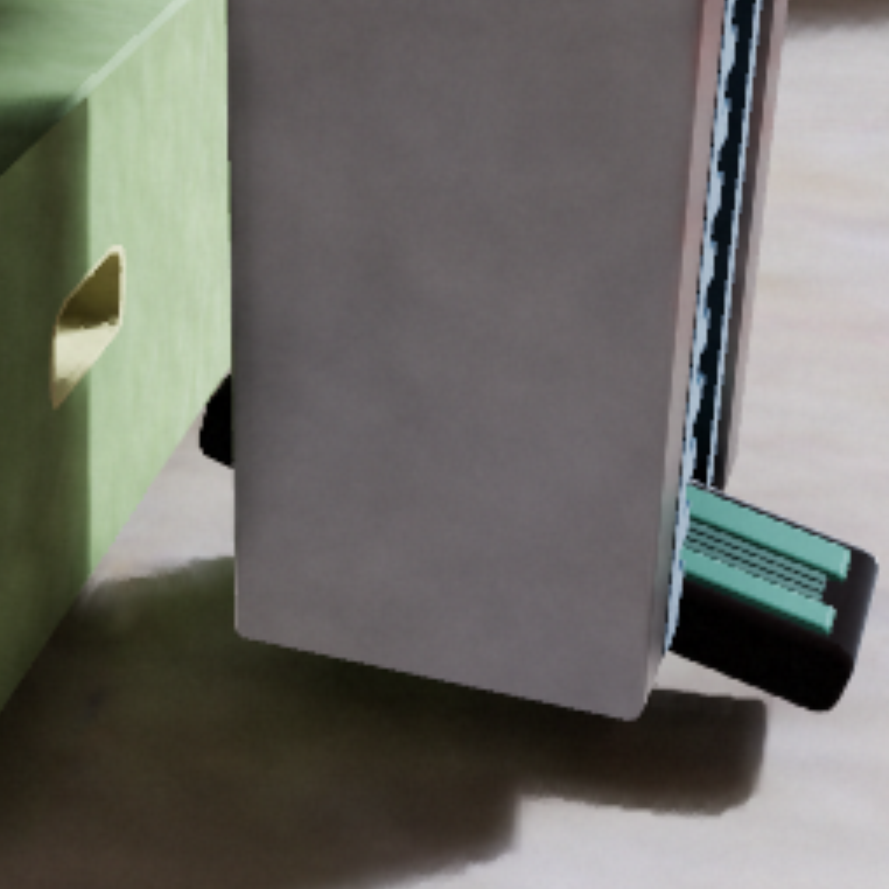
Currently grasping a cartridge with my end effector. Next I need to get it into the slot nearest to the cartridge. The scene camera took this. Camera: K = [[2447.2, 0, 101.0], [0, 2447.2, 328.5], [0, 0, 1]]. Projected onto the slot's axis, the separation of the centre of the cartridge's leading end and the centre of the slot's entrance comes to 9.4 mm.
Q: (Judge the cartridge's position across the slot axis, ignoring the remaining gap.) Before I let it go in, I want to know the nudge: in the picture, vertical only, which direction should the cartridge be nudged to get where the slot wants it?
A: Up

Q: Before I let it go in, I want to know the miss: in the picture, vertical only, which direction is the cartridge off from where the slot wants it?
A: Down

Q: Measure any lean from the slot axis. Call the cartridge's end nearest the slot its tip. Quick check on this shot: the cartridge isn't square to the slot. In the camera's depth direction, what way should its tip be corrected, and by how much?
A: Away from the camera, 2°

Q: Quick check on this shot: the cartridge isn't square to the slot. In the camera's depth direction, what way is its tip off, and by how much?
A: Toward the camera, 2°

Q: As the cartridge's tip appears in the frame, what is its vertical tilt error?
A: Tip tilted up

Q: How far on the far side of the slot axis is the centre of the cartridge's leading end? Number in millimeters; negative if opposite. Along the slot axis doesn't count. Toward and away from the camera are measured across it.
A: 1

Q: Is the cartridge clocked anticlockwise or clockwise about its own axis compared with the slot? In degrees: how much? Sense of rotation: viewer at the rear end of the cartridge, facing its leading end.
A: Anticlockwise, 6 degrees
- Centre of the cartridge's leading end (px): (232, 379)
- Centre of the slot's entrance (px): (89, 320)
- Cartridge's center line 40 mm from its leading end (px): (859, 637)
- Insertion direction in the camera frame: [-0.95, -0.13, 0.27]
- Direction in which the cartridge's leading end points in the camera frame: [-0.90, -0.37, 0.23]
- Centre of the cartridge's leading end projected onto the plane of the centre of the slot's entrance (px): (88, 359)
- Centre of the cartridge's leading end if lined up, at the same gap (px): (234, 339)
